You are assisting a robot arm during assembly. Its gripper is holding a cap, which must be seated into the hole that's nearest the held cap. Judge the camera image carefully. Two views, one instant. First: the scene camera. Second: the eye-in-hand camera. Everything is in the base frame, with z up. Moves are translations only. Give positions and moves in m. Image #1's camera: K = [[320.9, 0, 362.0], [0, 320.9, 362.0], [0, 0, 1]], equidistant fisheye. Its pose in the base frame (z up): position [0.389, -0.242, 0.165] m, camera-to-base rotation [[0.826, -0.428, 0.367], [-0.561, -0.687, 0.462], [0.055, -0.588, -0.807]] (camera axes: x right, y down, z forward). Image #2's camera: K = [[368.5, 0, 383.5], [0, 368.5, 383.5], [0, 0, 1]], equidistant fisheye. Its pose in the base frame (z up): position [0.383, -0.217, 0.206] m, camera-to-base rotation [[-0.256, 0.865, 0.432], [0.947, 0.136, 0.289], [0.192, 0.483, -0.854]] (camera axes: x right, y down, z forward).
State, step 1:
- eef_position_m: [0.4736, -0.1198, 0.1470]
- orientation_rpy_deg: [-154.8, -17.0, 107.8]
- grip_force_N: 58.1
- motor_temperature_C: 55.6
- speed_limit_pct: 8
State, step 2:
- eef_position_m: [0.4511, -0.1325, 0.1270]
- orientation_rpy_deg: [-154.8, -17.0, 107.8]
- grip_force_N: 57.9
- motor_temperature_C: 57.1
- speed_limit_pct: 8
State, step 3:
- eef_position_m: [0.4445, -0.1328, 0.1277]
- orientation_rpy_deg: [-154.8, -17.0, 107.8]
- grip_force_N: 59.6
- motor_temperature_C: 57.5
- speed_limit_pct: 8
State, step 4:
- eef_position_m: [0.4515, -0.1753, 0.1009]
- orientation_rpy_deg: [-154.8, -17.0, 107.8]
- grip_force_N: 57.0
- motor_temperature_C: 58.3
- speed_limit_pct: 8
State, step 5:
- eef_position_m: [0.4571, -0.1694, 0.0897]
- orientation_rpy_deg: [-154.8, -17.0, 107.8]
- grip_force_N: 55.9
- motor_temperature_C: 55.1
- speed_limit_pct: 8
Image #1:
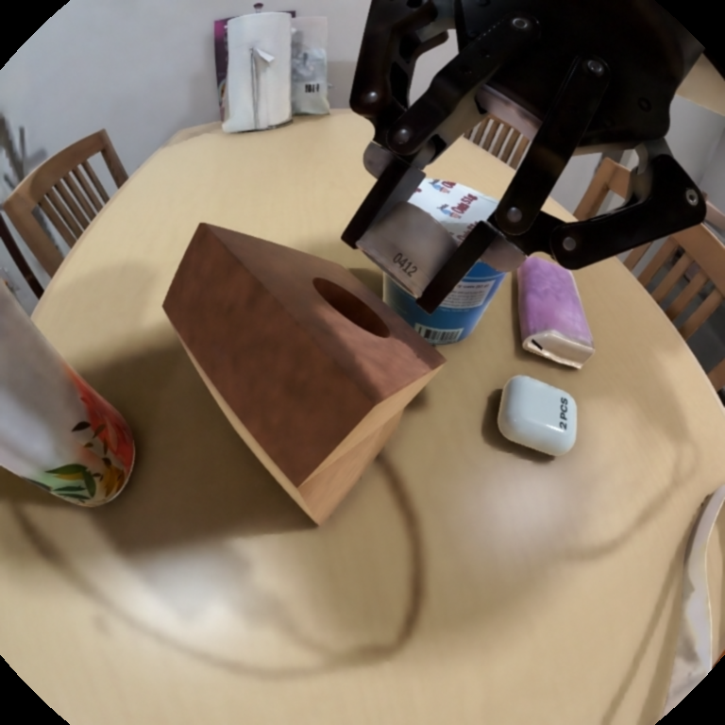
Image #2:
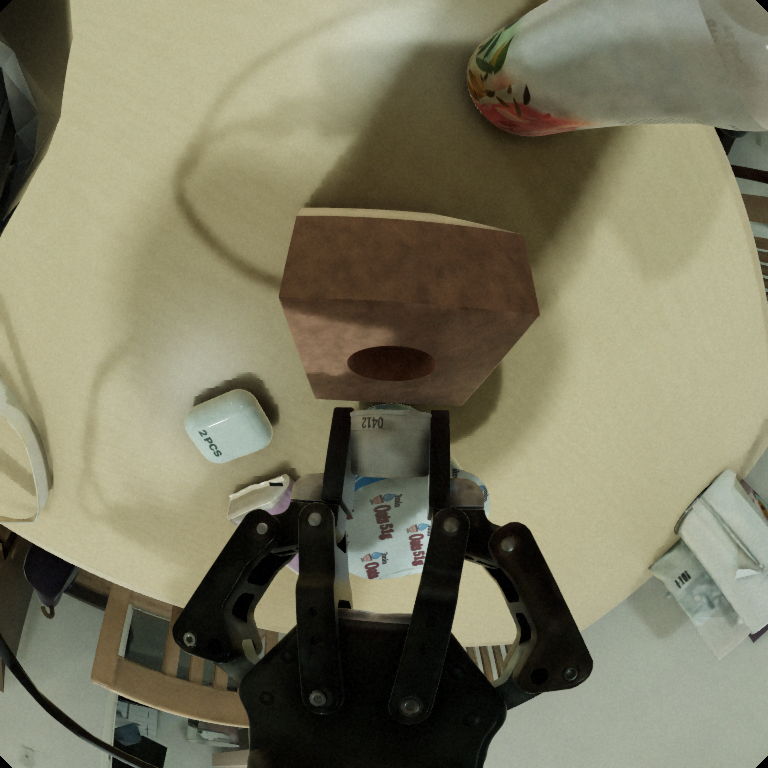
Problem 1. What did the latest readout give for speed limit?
8%
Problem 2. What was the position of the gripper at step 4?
[0.4515, -0.1753, 0.1009]
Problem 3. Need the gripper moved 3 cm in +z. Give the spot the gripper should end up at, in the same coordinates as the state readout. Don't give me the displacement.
[0.4571, -0.1694, 0.1197]
